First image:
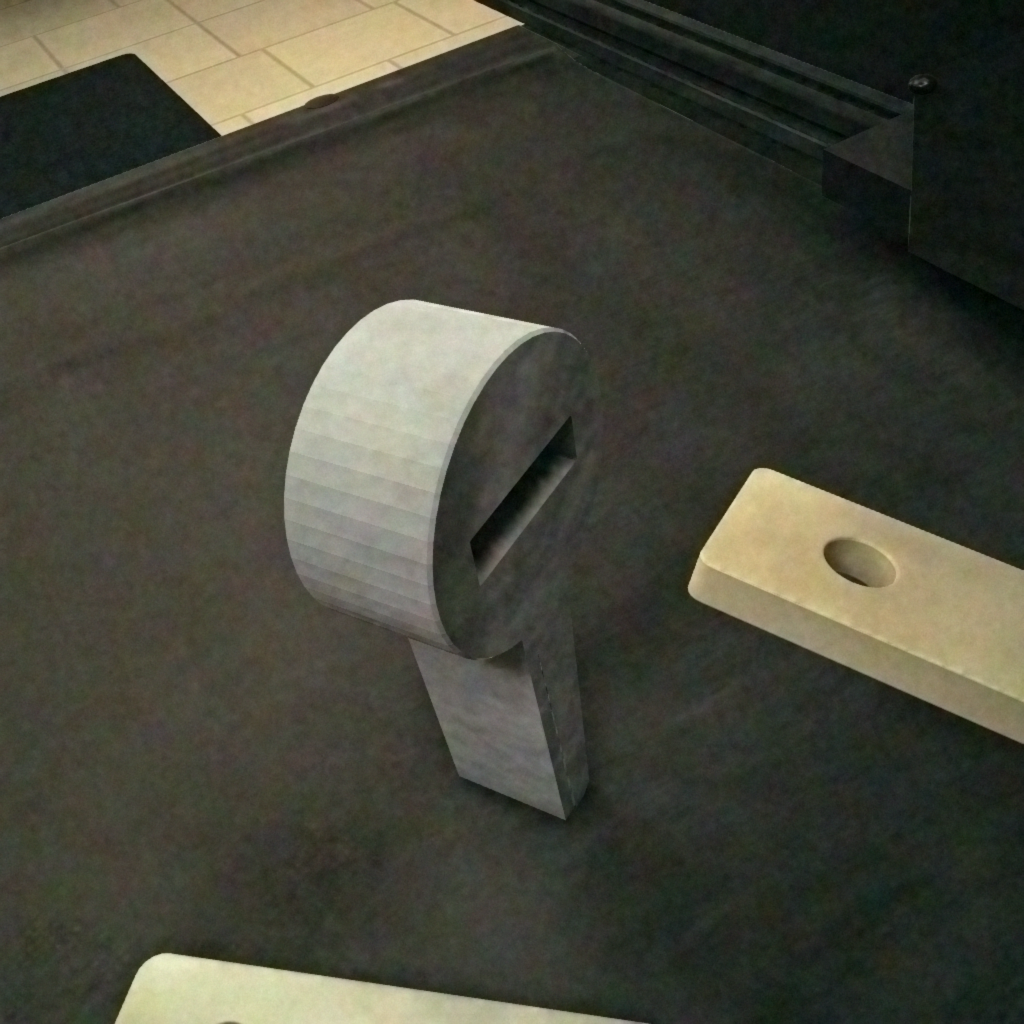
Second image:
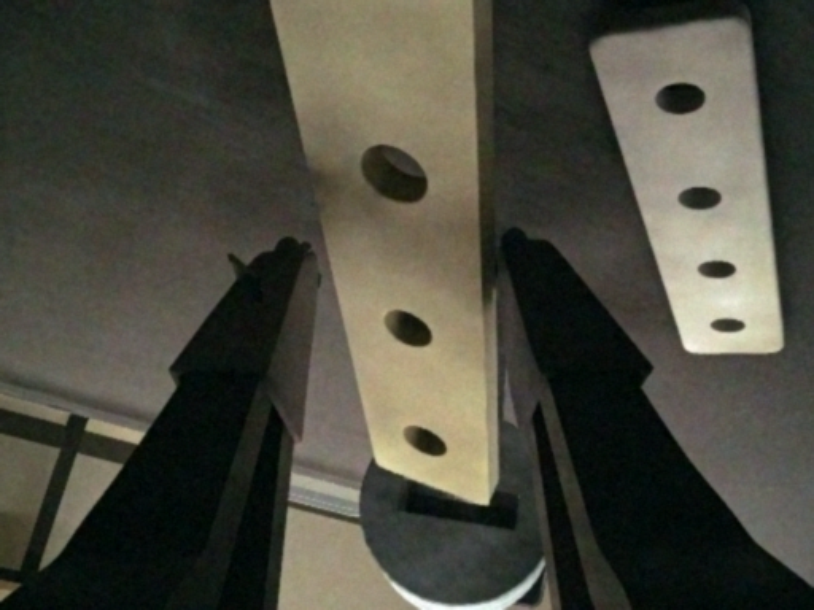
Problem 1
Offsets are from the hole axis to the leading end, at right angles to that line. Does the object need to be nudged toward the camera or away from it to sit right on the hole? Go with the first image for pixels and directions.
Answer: Toward it

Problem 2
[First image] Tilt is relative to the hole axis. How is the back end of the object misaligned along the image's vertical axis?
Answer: Tilted down

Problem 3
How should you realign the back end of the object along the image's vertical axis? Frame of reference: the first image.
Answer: Tilt it up

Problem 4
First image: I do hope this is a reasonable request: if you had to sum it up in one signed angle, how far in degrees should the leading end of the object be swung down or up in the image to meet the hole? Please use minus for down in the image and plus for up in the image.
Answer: -8°

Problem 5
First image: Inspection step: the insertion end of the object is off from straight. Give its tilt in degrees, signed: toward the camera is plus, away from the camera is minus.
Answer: 12°

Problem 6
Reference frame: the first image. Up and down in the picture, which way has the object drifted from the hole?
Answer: Up
